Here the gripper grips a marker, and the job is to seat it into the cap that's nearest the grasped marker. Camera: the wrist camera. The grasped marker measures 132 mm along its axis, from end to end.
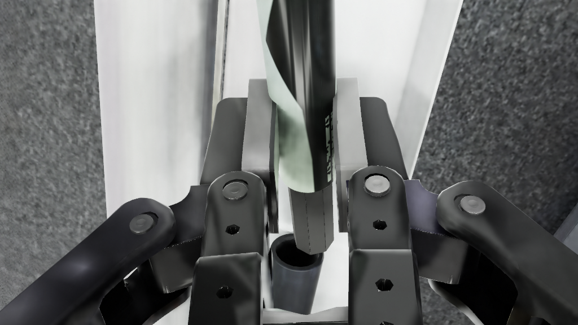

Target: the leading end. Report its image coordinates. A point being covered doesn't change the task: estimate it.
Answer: (313, 237)
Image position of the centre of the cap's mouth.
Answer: (297, 251)
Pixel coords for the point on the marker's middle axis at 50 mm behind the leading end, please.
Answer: (306, 139)
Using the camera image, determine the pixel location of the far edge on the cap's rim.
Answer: (300, 236)
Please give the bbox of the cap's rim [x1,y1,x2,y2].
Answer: [275, 236, 319, 266]
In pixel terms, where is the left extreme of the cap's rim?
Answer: (275, 246)
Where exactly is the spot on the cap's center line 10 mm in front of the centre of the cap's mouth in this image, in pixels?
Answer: (301, 229)
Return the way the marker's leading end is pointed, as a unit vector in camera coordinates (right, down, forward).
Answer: [0.07, 0.64, 0.77]
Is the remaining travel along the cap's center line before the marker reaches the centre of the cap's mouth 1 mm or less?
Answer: no
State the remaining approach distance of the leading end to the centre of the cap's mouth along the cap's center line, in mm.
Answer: 7 mm
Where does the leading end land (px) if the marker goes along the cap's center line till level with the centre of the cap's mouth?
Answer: (311, 251)
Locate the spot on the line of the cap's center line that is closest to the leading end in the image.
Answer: (300, 237)
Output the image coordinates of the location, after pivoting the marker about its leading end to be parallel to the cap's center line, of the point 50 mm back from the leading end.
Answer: (339, 111)
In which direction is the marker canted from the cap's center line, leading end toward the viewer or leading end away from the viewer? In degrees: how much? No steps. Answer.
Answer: away, 16.9 deg
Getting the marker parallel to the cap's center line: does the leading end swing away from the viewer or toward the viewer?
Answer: toward
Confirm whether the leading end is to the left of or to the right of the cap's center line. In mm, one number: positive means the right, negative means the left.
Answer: 5
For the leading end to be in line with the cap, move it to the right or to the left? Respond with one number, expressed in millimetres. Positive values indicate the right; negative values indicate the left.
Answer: -5
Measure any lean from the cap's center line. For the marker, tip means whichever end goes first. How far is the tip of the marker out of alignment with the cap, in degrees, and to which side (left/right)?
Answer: 8.7 degrees, right
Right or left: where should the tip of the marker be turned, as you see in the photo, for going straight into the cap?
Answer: left
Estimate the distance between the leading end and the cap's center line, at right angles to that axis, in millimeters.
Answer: 5 mm
